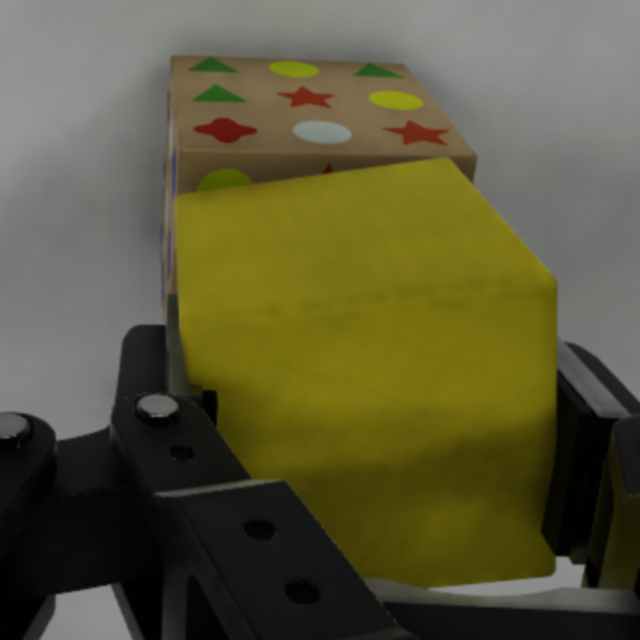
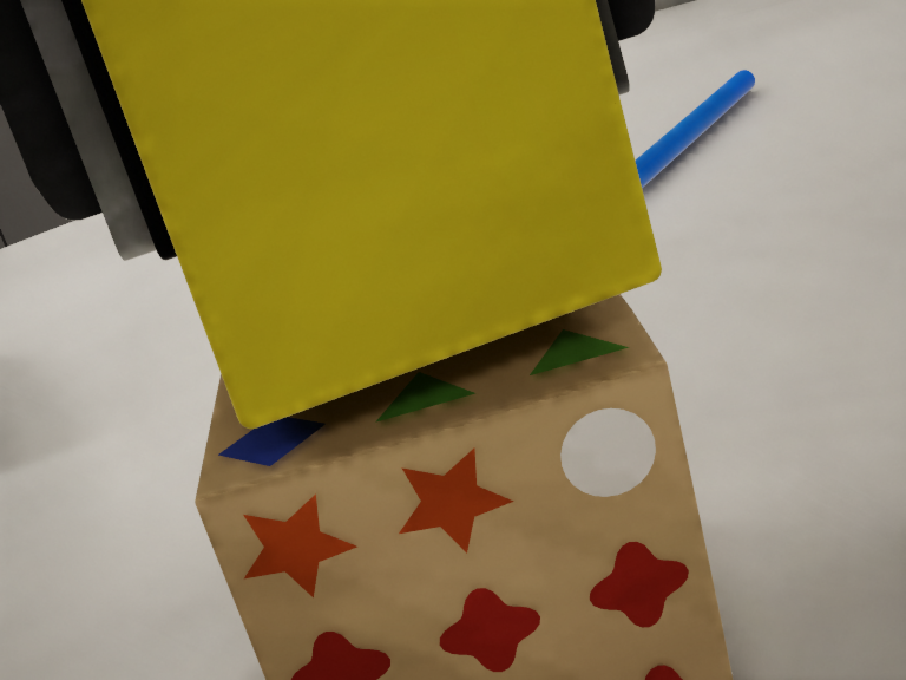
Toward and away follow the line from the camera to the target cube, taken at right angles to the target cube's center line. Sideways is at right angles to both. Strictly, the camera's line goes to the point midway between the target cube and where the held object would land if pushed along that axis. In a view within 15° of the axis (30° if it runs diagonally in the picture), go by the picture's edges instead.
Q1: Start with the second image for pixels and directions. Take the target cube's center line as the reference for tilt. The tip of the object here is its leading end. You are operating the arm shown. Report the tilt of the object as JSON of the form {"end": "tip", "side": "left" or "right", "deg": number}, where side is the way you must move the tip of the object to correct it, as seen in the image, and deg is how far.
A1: {"end": "tip", "side": "left", "deg": 1.6}

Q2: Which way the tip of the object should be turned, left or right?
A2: It should be turned to the left.

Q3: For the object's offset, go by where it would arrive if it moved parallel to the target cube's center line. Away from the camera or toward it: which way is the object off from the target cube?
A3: toward

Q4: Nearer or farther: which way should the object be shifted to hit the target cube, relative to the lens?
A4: Farther

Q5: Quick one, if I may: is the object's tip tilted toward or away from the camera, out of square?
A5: Toward

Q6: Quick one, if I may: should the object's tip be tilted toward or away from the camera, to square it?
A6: Away

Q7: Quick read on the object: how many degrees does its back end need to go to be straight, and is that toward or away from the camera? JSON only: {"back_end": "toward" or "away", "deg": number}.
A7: {"back_end": "toward", "deg": 6.0}

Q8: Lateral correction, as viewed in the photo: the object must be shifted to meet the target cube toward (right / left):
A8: Left
